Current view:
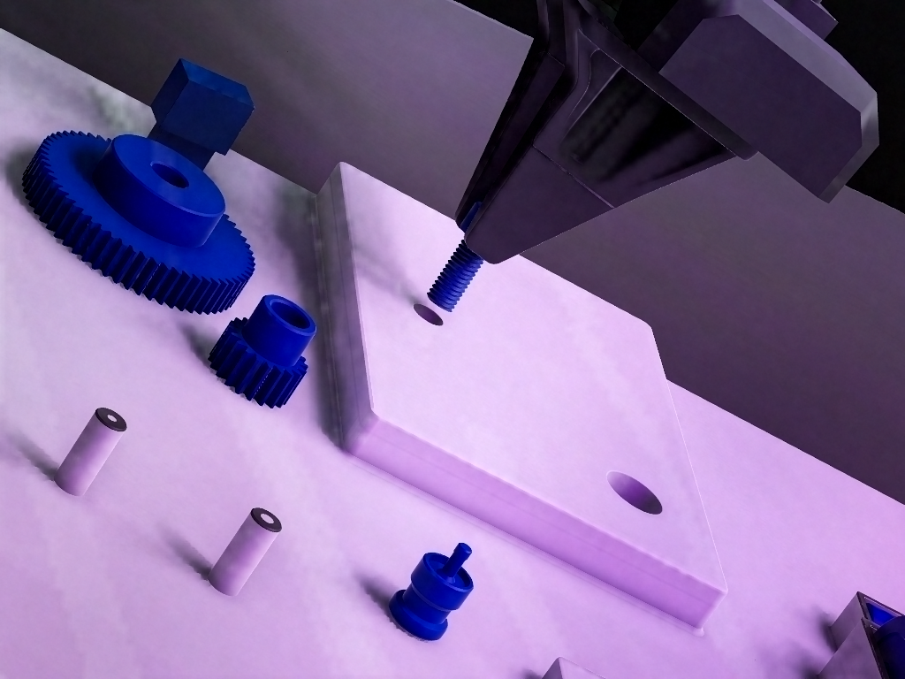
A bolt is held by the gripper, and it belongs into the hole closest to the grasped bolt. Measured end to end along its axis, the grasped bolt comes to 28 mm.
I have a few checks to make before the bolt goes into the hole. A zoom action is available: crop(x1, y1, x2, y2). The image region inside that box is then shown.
crop(380, 220, 490, 330)
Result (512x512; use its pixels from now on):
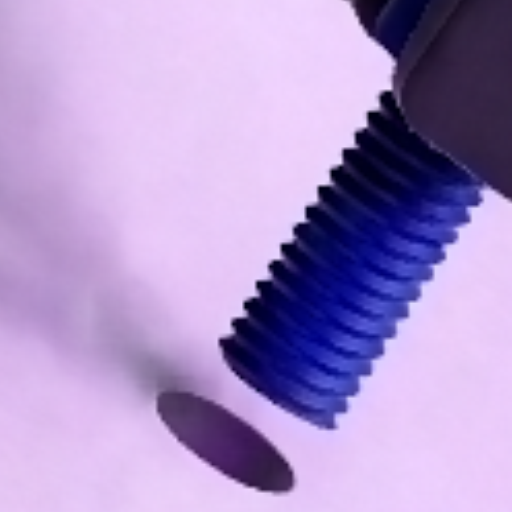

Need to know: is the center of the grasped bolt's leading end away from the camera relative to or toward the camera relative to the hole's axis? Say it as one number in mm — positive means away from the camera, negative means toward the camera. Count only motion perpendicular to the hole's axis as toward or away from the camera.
0

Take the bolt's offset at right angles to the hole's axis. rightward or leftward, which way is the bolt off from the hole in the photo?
rightward

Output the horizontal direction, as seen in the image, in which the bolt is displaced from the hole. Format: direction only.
right

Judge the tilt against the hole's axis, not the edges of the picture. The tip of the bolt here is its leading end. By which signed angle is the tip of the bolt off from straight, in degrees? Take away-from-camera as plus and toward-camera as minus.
-8°

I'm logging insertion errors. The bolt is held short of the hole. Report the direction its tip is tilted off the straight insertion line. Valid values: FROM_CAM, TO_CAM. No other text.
TO_CAM
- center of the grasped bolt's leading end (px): [274, 388]
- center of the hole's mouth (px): [226, 440]
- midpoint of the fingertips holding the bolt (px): [449, 125]
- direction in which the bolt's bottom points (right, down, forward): [-0.54, 0.81, 0.22]
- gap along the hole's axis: 4 mm
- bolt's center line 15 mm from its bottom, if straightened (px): [416, 179]
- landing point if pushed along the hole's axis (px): [237, 444]
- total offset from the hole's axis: 1 mm
